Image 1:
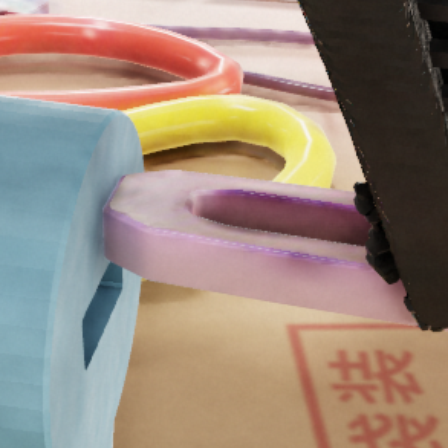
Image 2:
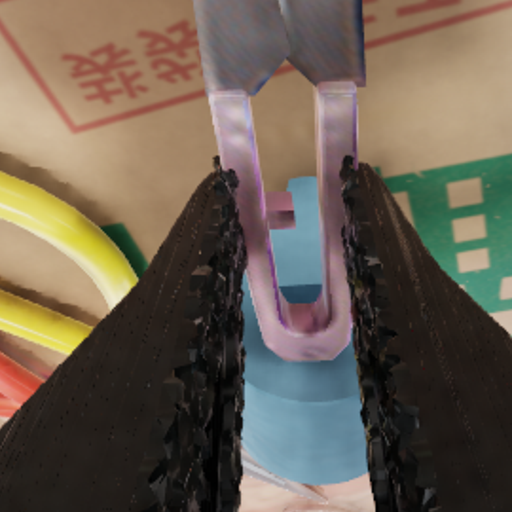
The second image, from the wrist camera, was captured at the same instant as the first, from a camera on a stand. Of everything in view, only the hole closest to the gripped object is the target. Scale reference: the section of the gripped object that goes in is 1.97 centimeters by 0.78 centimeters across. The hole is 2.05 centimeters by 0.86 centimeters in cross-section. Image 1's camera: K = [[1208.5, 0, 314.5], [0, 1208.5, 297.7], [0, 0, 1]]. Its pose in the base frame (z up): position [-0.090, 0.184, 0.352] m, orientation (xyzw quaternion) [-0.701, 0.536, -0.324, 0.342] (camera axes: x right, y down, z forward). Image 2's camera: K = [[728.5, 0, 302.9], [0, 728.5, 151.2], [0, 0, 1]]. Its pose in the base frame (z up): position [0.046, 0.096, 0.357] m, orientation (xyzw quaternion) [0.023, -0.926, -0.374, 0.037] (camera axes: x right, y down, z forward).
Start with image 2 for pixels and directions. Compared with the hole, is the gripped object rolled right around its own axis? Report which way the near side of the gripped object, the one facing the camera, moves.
No

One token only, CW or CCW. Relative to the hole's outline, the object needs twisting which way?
CCW

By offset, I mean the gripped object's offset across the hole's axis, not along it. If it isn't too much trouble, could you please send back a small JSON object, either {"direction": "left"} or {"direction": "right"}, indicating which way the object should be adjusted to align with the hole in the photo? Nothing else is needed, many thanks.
{"direction": "right"}

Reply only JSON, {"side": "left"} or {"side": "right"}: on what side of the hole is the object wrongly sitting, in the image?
{"side": "left"}

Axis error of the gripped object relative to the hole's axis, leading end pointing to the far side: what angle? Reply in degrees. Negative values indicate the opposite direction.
-1

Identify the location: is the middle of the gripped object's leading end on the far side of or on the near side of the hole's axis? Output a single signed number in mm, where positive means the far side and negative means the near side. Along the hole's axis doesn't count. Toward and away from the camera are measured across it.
-11.4

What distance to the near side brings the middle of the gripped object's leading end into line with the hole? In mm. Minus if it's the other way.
-11.4

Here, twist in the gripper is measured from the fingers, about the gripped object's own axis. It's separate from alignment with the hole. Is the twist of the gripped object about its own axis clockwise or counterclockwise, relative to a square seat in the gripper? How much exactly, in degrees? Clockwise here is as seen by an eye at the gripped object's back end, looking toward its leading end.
Clockwise, 2°
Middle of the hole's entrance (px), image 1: [103, 302]
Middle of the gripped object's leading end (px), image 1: [110, 215]
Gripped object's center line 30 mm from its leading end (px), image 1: [352, 250]
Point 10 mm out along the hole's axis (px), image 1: [181, 313]
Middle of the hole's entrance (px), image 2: [315, 300]
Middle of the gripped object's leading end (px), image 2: [307, 345]
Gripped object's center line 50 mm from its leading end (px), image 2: [290, 176]
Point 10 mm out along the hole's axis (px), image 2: [314, 272]
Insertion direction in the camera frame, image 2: [0.04, 0.72, 0.70]
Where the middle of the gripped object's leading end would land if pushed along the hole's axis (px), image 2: [307, 346]
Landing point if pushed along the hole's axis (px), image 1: [108, 215]

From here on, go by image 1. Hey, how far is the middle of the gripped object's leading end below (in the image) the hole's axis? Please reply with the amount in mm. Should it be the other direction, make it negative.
-10.9

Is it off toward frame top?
Yes
